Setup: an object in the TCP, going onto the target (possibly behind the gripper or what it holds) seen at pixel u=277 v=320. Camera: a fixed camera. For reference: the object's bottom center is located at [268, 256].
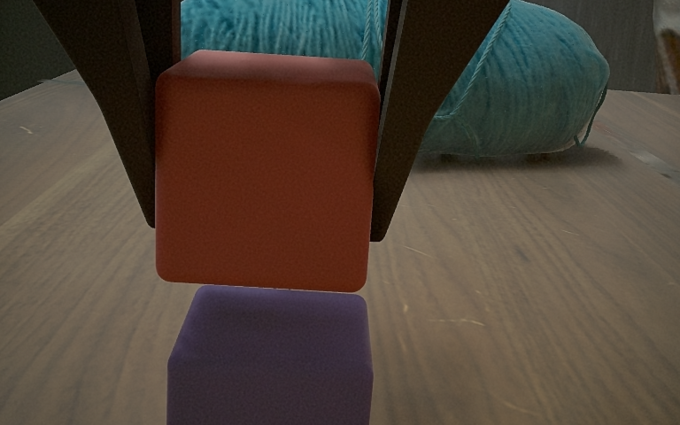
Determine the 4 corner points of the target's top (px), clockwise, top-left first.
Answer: [199, 280], [365, 291], [372, 368], [168, 356]
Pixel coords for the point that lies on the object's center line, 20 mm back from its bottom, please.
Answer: [271, 167]
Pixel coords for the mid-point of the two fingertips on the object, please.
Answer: [268, 223]
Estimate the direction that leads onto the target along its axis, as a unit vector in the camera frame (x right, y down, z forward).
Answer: [-0.07, 0.95, 0.29]
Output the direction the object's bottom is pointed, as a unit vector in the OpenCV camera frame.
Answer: [-0.06, 0.96, 0.29]
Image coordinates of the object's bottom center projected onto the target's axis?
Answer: [280, 260]
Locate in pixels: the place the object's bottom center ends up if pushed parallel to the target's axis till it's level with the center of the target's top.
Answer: [265, 315]
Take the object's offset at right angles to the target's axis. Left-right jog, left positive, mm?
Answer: -2.7 mm
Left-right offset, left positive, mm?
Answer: 2.7 mm
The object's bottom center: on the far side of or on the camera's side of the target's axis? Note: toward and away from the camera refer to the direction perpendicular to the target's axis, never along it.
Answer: Far side
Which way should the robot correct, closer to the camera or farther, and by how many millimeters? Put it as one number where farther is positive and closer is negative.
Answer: -2.2 mm
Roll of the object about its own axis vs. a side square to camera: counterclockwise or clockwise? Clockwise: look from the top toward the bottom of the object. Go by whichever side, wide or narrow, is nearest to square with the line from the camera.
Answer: Clockwise
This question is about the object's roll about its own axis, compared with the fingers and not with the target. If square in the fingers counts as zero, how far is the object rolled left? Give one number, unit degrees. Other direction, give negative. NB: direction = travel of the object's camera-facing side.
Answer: 0
